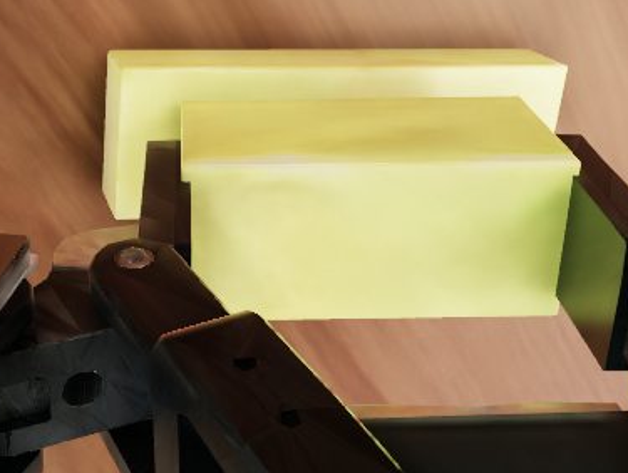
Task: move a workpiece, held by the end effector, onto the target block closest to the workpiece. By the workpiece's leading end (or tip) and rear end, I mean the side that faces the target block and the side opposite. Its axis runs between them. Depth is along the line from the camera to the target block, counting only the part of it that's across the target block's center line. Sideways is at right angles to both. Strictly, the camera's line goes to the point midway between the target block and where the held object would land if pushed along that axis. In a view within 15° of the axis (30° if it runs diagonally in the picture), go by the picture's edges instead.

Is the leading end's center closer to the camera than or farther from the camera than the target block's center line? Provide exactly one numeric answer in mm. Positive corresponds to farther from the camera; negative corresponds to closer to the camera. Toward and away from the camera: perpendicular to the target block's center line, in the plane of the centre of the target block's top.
-1.8
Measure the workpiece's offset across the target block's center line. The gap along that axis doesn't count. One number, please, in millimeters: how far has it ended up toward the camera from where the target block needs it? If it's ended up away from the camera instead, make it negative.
+1.8 mm
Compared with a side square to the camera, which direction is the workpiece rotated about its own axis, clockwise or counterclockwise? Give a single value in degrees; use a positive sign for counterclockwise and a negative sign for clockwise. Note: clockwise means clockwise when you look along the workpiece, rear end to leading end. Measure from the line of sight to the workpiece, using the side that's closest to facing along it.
-20
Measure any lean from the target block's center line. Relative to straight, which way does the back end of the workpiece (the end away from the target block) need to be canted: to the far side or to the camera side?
Far side
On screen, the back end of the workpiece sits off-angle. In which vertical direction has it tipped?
Down
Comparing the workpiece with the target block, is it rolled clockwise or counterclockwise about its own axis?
counterclockwise
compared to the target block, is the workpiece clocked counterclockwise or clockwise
counterclockwise
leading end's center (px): (347, 167)
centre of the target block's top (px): (349, 140)
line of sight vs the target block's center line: 32°
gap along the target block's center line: 8.6 mm
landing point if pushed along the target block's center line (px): (329, 150)
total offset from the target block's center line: 4.3 mm
